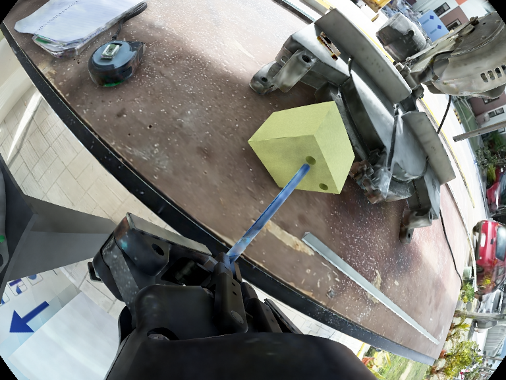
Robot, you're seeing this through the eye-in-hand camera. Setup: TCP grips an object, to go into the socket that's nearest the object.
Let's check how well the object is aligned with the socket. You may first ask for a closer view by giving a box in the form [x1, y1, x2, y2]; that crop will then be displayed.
[250, 120, 350, 220]
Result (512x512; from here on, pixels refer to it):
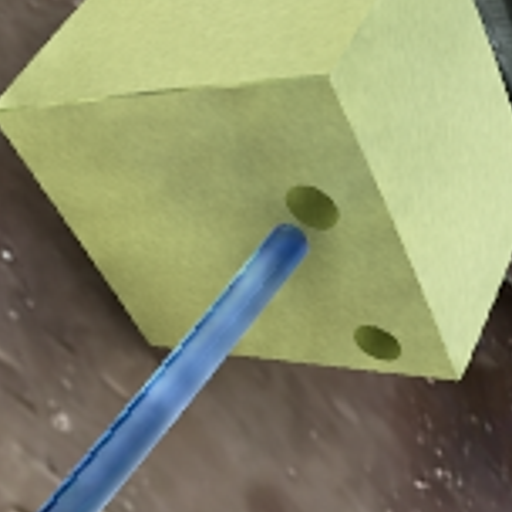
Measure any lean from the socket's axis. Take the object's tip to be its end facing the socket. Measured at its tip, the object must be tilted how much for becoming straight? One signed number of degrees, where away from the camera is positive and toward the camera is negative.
+2°
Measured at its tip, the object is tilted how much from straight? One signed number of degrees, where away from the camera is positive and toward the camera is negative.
-2°
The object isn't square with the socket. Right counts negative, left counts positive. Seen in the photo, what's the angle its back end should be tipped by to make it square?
-7°
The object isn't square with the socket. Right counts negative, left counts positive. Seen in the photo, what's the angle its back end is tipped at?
7°
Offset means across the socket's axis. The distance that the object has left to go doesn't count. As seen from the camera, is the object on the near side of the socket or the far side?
far
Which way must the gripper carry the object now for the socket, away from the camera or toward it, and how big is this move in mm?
Toward the camera, 6.2 mm.
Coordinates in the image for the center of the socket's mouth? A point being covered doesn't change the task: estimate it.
(312, 207)
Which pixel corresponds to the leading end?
(294, 235)
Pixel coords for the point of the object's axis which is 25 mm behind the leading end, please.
(222, 325)
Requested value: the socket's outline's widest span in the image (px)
60
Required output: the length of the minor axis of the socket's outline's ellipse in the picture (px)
36
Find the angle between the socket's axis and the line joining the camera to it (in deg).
52
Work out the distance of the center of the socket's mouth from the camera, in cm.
20.3 cm
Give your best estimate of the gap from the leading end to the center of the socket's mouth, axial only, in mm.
3.2
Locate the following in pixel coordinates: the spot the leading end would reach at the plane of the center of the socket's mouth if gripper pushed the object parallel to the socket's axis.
(301, 224)
